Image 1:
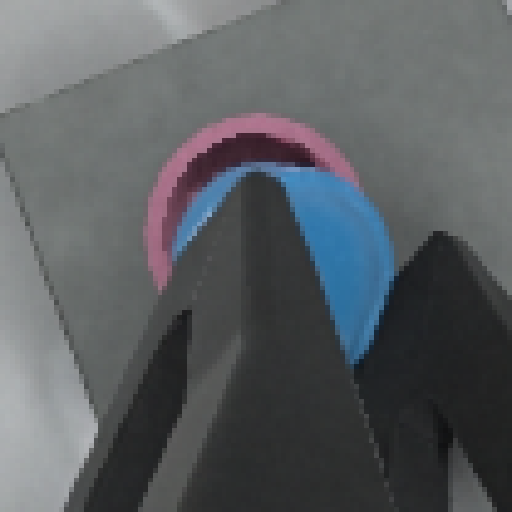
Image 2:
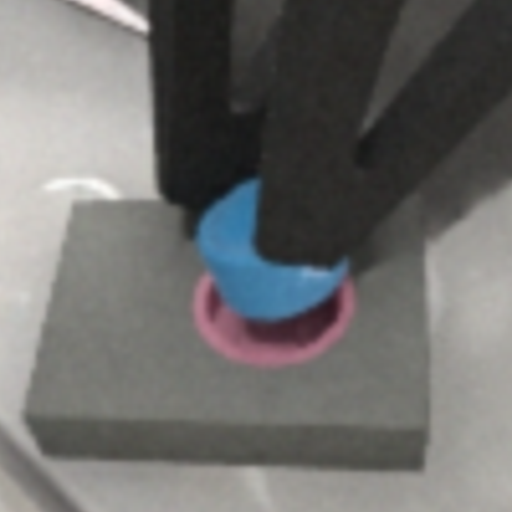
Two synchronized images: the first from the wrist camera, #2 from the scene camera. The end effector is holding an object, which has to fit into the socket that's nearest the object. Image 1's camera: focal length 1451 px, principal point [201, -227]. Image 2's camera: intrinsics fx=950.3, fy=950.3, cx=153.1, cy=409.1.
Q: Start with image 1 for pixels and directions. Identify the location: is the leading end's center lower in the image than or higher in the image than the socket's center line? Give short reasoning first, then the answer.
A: Leading end at [256, 259], socket at [258, 231]
Gap along the axis ≈ 2.9 mm
Pushed straight in, it lands at [251, 256]
Its miss has a component of 24.7 px toward the bottom of the picture
Scale that way ≈ 10.04 px/mm
Offset = 24.7 / 10.04 = 2.5 mm
Final answer: Lower

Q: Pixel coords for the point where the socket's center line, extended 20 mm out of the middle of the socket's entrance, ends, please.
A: [294, 247]

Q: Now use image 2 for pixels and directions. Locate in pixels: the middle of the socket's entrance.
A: [273, 300]

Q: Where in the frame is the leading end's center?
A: [284, 277]

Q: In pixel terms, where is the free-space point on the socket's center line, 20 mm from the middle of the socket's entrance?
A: [265, 204]

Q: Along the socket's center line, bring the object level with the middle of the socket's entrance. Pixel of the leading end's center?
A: [285, 289]

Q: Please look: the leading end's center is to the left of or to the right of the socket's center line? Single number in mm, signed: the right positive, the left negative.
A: +1.9
